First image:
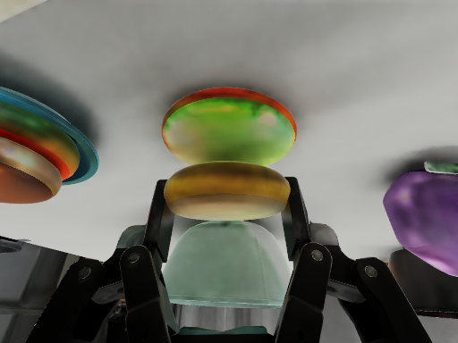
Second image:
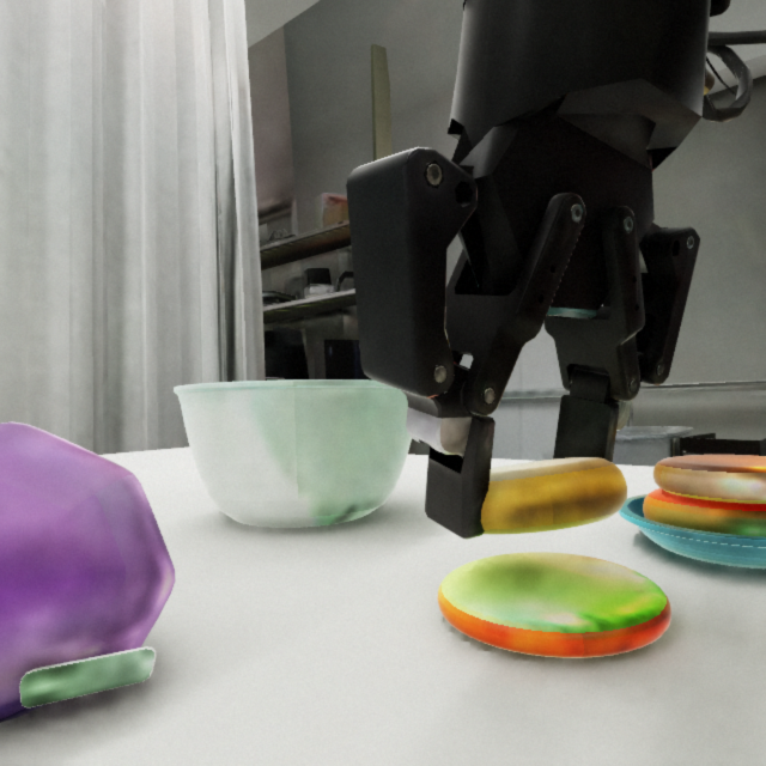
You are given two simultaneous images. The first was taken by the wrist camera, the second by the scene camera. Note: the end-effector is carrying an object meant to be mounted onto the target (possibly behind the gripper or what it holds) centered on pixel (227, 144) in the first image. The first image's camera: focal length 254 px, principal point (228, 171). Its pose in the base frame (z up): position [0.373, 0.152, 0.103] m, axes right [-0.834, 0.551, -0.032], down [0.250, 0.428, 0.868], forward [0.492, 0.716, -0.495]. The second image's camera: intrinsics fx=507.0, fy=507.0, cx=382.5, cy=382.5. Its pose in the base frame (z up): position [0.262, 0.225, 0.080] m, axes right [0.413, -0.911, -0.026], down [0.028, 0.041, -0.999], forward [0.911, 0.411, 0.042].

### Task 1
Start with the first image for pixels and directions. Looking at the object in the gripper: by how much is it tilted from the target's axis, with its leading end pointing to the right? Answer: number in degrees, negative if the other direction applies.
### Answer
-1

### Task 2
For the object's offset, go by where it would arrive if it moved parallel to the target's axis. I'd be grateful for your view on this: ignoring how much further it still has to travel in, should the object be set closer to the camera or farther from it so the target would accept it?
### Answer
closer

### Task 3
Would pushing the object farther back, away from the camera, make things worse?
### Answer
Yes

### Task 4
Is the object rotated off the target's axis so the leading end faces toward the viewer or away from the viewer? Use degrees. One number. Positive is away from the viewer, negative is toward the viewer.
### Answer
-8

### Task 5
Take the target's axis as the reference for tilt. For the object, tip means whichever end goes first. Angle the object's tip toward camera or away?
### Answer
away
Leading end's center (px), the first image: (228, 178)
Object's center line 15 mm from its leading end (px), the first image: (228, 205)
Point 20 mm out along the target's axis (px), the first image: (226, 176)
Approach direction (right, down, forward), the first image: [0.03, -0.87, 0.50]
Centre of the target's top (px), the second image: (548, 580)
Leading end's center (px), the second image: (532, 522)
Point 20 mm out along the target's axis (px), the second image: (545, 519)
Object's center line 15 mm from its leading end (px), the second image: (524, 478)
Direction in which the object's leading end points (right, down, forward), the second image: [0.12, 0.98, -0.15]
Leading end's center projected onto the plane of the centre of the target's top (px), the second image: (534, 576)
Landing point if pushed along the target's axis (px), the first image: (229, 150)
